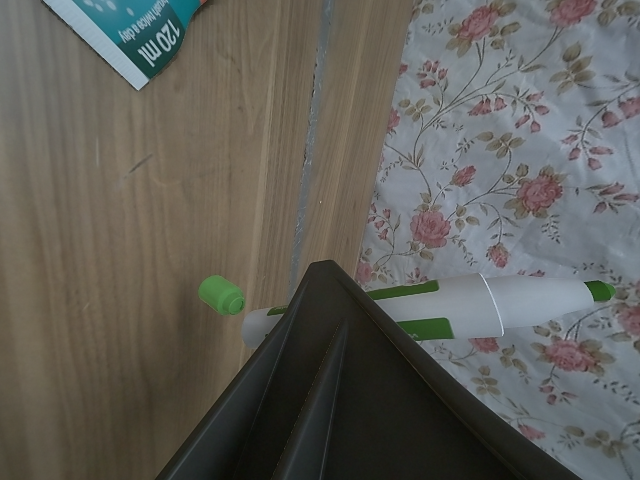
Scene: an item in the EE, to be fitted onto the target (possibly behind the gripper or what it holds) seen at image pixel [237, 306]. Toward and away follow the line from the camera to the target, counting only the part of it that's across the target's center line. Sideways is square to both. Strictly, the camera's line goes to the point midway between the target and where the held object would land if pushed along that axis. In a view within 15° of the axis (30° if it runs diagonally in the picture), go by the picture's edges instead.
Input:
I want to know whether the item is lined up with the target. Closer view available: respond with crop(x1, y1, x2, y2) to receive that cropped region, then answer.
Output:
crop(190, 270, 300, 380)
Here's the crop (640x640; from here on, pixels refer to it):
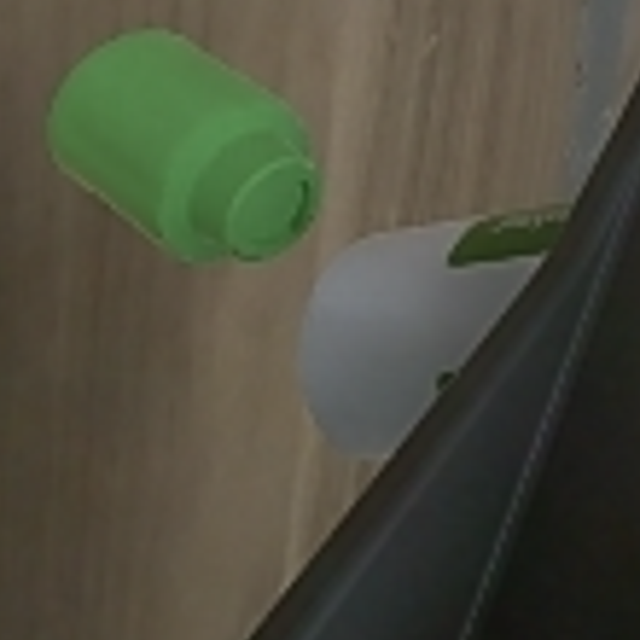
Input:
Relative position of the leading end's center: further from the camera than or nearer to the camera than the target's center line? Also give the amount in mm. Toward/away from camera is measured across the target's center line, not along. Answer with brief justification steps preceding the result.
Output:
Leading end at (378, 343), target at (278, 211)
Gap along the axis ≈ 22.6 mm
Pushed straight on, it lands at (223, 227)
Its miss has a component of 33.1 px nearer to the camera
Scale that way ≈ 7.57 px/mm
Offset = 33.1 / 7.57 = 4.4 mm
So: nearer, 4.4 mm
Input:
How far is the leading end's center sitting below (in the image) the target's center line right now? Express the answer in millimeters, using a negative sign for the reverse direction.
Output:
+3.8
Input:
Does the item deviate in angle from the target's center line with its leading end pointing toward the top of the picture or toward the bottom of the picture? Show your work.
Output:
Leading end at (378, 343)
10 mm back along its center line: (470, 333)
If it were straight, that would be at (459, 405)
The difference has a component of 64.3 px toward the top of the picture
At about 14.26 px/mm, that's 64.3 / 14.26 = 4.5 mm
Its rear end leans asin(4.5 / 10) = 27° that way, so its leading end points toward the bottom of the picture
So: down
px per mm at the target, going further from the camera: 7.3
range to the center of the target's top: 13.3 cm
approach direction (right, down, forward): [-0.80, -0.25, 0.55]
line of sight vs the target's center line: 46°
